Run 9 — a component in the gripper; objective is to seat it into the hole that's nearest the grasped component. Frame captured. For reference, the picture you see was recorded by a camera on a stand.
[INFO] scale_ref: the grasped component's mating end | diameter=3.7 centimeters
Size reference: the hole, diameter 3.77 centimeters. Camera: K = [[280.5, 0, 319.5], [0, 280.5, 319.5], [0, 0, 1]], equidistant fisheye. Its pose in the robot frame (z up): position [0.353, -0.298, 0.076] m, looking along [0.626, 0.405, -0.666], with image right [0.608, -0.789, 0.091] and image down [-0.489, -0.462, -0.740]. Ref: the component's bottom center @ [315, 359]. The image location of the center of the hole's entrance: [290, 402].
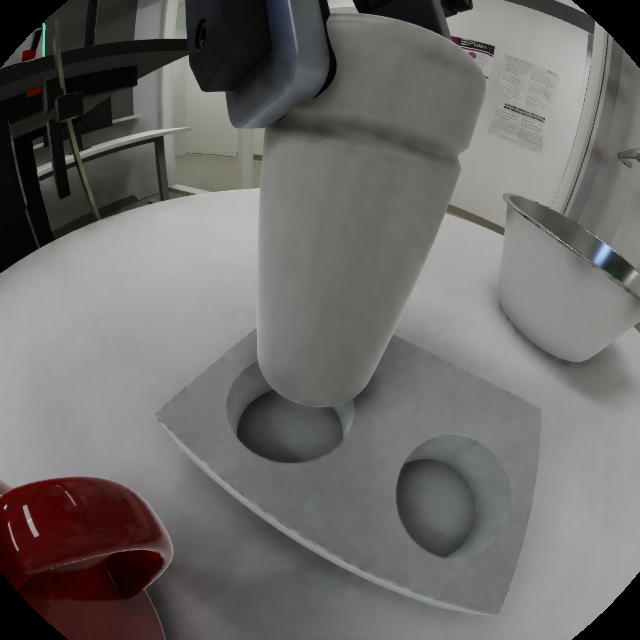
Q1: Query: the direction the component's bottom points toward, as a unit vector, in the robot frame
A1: [0.00, 0.07, -1.00]
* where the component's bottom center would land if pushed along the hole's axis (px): [314, 362]

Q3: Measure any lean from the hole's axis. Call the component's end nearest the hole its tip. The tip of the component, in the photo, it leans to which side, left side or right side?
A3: left

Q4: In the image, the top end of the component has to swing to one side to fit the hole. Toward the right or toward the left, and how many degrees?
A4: Toward the left, 3°

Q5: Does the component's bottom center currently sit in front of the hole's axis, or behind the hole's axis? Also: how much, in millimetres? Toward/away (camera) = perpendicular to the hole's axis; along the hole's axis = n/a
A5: 15.7 mm behind

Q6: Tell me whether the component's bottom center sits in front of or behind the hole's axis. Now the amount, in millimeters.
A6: 15.7 mm behind

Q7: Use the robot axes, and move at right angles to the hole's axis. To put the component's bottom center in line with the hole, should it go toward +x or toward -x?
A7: -x
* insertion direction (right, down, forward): [-0.09, 0.74, 0.67]
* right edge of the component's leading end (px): [369, 365]

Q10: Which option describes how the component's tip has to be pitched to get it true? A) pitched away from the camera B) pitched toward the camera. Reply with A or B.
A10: B

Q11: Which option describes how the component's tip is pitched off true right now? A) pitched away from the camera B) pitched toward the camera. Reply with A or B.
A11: A
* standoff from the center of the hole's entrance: 1.7 mm
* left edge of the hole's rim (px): [227, 395]
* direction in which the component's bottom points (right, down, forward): [-0.15, 0.71, 0.69]

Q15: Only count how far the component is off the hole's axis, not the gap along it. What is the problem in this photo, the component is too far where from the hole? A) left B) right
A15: B

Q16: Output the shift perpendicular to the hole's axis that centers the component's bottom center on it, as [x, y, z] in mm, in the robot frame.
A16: [-16.6, -4.0, 0.0]
